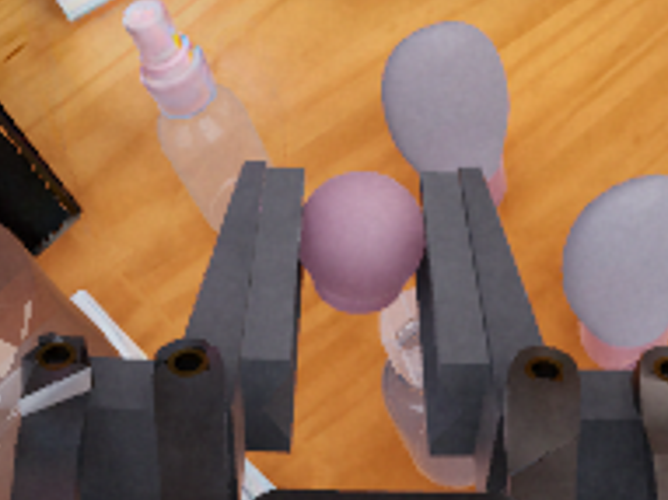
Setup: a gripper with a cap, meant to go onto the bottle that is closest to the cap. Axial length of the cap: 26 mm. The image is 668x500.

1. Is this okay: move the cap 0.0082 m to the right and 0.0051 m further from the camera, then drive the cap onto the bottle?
Not yet. Swing the cap's top 16 deg to the left and 4 deg nearer to the camera, pivoting on its lower end. Then make that move, and slide it straight on.
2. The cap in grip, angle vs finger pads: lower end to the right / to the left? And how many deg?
0 deg
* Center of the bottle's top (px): (415, 319)
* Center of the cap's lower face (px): (358, 276)
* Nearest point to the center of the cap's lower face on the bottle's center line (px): (387, 243)
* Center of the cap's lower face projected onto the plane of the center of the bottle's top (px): (390, 349)
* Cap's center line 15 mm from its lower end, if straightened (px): (342, 239)
